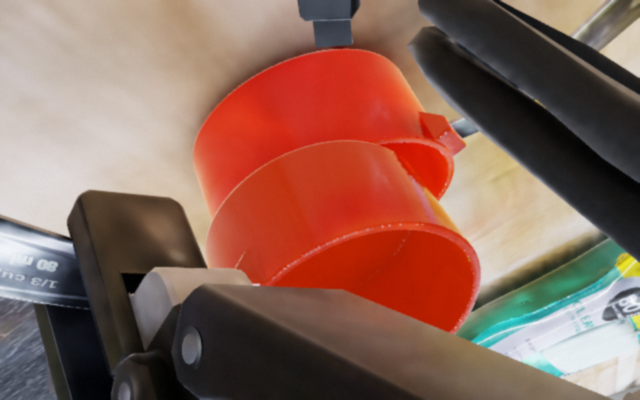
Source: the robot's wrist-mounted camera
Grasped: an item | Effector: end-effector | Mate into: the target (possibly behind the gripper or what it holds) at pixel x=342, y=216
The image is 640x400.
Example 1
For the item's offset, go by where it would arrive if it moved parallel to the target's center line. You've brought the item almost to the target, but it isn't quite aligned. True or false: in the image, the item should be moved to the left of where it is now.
False
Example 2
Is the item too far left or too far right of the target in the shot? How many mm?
Left, 8.2 mm
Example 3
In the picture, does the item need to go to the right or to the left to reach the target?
It needs to go to the right.
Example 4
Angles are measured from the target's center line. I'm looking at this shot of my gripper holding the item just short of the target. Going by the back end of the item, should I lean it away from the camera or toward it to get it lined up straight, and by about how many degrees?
Away from the camera, 16.7°
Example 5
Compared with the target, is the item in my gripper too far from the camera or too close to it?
It's too close to the camera.
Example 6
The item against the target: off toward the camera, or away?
toward the camera
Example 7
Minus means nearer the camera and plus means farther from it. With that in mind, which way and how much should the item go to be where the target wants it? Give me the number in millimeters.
+22.2 mm
